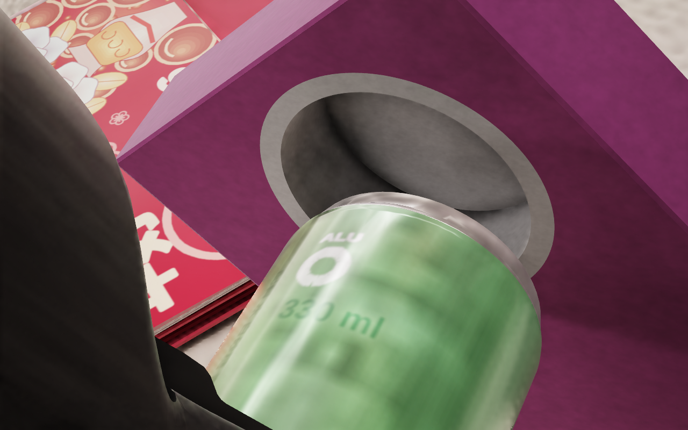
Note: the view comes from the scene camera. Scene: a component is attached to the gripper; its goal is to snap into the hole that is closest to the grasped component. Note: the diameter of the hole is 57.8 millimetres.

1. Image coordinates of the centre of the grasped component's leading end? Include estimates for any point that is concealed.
[421, 286]

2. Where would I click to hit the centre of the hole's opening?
[402, 194]

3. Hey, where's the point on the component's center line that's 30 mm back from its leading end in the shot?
[364, 394]

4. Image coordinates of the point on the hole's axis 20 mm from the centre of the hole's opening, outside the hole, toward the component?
[368, 261]

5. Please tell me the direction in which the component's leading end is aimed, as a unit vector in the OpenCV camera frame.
[0.40, -0.64, 0.66]

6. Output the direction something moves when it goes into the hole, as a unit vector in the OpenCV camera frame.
[0.38, -0.71, 0.60]

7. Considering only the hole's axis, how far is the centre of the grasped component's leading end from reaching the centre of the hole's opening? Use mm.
23.1 mm

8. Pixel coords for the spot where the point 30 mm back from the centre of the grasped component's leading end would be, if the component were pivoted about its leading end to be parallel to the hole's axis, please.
[366, 403]

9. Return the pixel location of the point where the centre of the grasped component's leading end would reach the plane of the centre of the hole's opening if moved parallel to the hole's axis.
[459, 206]

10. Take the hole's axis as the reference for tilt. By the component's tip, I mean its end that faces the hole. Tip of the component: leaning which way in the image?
Right

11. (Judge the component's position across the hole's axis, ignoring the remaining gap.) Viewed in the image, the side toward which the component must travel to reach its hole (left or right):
Left

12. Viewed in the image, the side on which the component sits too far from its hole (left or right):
Right

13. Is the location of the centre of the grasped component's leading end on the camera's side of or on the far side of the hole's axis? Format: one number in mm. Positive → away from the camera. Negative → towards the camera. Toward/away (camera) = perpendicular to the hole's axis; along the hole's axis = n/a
-4.9

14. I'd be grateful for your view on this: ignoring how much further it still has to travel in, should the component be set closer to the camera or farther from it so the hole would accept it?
farther

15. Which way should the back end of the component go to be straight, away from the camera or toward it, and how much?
Away from the camera, 5 degrees.

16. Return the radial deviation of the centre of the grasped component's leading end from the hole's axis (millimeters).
13.1 mm
